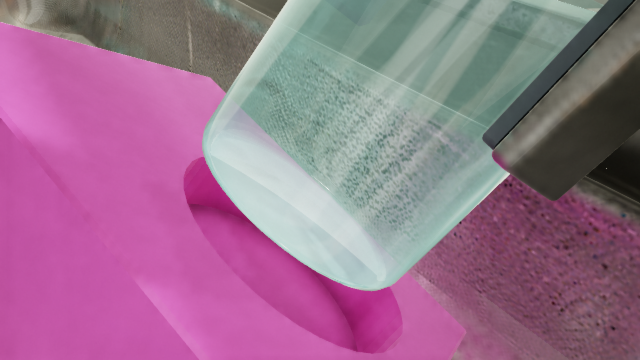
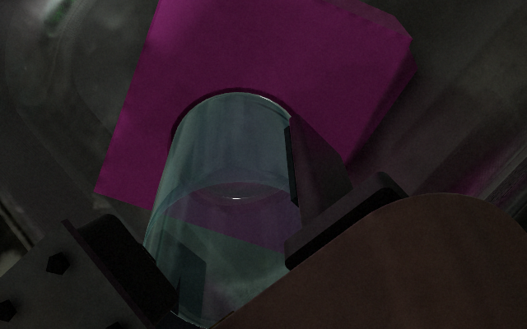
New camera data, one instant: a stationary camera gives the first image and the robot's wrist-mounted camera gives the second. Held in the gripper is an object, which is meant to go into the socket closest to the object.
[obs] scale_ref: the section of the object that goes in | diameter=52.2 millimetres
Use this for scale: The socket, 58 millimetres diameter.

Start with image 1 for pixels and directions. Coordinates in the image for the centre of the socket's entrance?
(299, 244)

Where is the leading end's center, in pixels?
(298, 206)

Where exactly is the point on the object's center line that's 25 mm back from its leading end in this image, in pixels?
(373, 116)

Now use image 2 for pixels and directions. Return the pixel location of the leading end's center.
(238, 149)

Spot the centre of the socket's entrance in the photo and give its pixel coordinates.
(238, 154)

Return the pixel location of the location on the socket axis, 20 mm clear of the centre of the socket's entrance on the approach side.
(238, 178)

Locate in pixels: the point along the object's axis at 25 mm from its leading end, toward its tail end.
(238, 182)

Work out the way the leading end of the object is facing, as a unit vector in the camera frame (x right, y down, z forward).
[-0.04, -0.49, 0.87]

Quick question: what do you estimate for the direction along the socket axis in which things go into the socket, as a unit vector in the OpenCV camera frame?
[-0.03, -0.48, 0.88]

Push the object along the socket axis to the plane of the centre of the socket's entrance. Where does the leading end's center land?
(238, 142)

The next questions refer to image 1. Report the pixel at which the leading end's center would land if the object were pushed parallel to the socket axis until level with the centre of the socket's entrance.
(279, 229)

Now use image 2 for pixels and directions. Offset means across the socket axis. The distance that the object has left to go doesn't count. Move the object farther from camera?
Yes

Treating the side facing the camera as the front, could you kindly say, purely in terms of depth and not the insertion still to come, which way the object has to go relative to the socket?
Toward the back

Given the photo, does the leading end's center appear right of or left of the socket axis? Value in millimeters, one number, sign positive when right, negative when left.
0

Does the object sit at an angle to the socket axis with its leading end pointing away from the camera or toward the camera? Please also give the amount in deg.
0.2° toward
